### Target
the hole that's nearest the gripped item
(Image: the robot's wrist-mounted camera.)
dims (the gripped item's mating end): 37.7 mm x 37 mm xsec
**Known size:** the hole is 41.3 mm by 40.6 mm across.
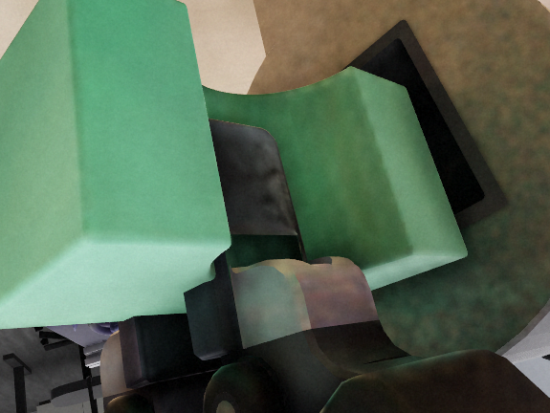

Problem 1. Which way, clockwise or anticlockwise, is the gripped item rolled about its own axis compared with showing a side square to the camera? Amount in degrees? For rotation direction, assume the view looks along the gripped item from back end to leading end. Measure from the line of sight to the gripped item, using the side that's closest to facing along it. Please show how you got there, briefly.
Across its leading end, its midline runs from [340, 126] to [388, 285]
Square to the camera, that would run from [372, 116] to [352, 286]
So it's rolled about 28° anticlockwise
So: Anticlockwise, 28°

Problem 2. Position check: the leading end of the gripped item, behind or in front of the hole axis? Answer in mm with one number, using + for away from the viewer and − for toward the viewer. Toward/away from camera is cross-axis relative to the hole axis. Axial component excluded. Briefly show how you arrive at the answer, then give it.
Leading end at [362, 200], hole at [363, 162]
Gap along the axis ≈ 2.2 mm
Pushed straight in, it lands at [368, 201]
Its miss has a component of 12.5 px toward the viewer
Scale that way ≈ 3.74 px/mm
Offset = 12.5 / 3.74 = 3.3 mm
So: -3.3

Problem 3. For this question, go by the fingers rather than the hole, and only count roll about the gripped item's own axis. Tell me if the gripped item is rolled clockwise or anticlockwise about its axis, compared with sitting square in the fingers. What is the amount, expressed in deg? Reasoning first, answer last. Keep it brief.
Across its leading end, its midline runs from [340, 126] to [388, 285]
Square in the fingers, that would run from [340, 126] to [387, 285]
So it's rolled about 0°
So: 0°

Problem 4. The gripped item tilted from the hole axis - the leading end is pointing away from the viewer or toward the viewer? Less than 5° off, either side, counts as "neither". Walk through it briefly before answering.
Leading end at [362, 200]
50 mm back along its center line: [169, 174]
If it were straight, that would be at [172, 173]
The difference has a component of 2.8 px away from the viewer
At about 3.62 px/mm, that's 2.8 / 3.62 = 0.8 mm
Its back end leans asin(0.8 / 50) = 1° that way, so its leading end points toward the viewer
So: neither

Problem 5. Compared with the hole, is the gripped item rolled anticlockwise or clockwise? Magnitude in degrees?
Clockwise, 6°

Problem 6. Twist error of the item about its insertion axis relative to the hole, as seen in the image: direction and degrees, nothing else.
clockwise 6°

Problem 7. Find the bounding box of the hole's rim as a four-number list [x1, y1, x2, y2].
[276, 35, 486, 284]

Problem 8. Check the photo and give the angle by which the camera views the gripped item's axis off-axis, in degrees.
37°
